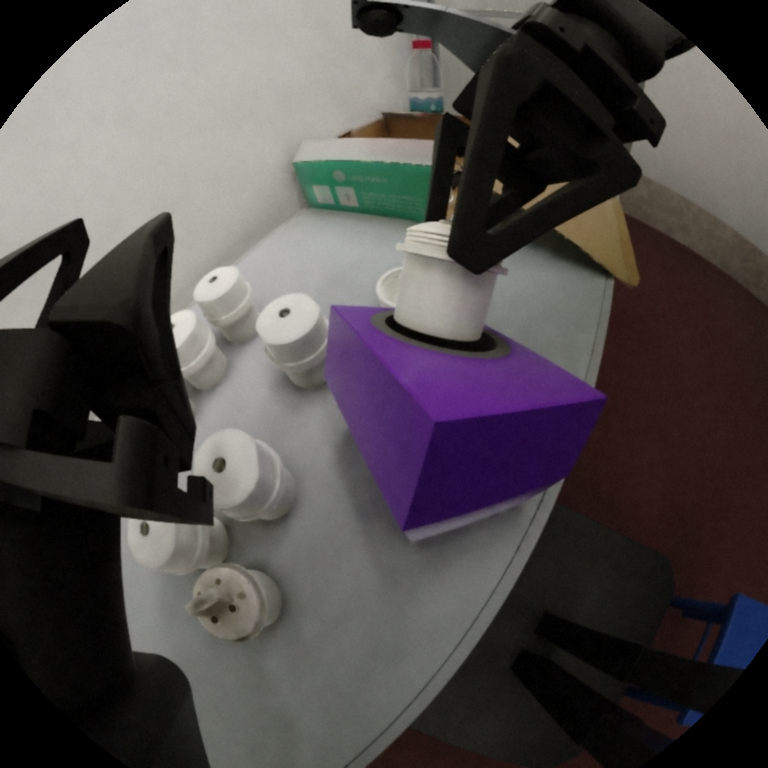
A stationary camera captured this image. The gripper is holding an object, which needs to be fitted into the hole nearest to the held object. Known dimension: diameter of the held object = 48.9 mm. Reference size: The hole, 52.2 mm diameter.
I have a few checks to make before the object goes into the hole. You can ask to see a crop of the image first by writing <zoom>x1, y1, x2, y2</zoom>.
<zoom>310, 160, 550, 400</zoom>
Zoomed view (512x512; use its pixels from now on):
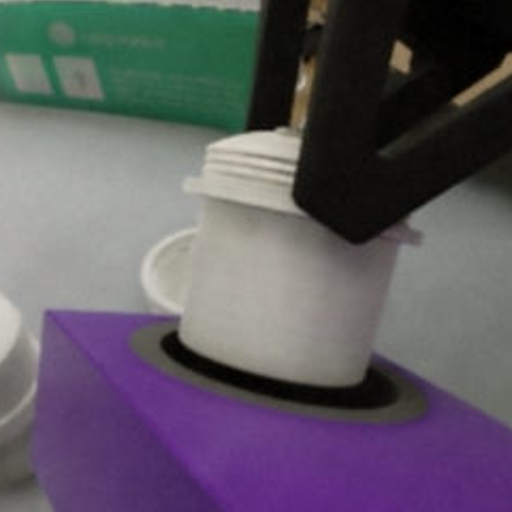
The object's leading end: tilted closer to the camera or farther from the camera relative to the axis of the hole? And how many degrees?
closer, 1.6°
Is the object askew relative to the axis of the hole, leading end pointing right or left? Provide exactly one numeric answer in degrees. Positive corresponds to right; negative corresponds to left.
-1.0
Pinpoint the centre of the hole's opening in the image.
[281, 362]
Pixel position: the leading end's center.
[271, 355]
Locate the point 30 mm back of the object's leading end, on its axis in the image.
[302, 216]
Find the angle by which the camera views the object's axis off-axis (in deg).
77.8°
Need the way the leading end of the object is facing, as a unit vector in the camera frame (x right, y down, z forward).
[-0.17, 0.89, 0.41]
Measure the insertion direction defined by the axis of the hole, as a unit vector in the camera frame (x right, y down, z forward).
[-0.15, 0.89, 0.44]
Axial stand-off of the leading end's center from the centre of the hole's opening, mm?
1 mm
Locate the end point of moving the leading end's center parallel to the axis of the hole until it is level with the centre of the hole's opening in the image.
[270, 361]
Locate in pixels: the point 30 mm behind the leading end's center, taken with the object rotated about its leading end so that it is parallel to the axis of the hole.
[299, 216]
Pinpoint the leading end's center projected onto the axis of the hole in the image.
[282, 357]
